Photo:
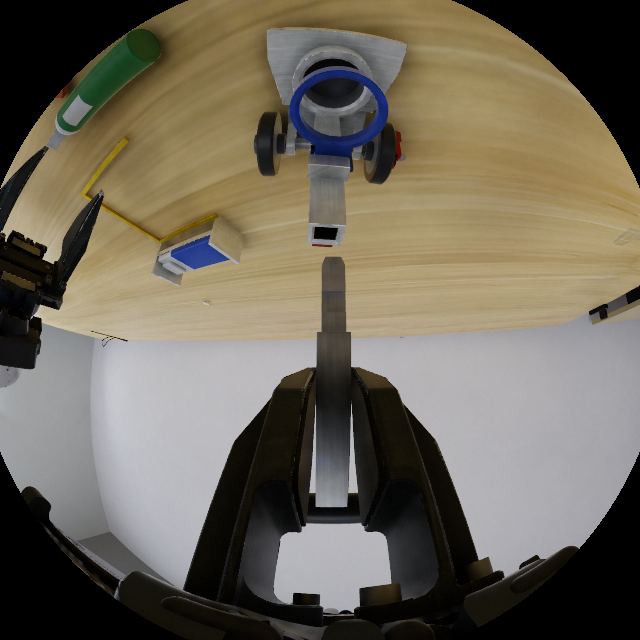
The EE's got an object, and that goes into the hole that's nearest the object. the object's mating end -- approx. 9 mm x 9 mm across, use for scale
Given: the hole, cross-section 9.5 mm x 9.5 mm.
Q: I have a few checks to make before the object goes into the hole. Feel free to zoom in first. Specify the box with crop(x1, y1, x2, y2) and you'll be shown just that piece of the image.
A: crop(240, 200, 390, 350)
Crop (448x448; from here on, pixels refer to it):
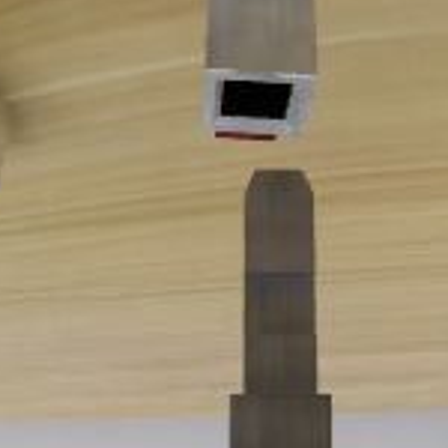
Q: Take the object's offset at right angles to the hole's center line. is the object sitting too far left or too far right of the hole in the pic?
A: too far right
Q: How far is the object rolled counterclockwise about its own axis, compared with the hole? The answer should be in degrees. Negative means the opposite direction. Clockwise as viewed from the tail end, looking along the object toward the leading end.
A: +7
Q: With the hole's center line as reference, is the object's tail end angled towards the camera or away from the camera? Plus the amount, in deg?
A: Away, 3°
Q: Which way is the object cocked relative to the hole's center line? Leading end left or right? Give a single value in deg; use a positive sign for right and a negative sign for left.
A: 0
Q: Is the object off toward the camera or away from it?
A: away
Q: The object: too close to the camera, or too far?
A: Too far
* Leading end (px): (277, 177)
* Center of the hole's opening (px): (255, 105)
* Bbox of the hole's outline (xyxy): [216, 81, 298, 127]
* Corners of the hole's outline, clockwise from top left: (220, 81), (298, 86), (287, 127), (216, 123)
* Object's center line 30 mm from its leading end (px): (279, 398)
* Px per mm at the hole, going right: 7.3
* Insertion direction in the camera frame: [0.02, -0.97, 0.25]
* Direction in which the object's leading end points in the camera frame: [0.01, -0.98, 0.20]
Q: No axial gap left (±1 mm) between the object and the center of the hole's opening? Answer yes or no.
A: No
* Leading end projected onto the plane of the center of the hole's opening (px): (277, 118)
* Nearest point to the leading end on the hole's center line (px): (255, 166)
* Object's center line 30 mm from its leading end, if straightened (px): (278, 395)
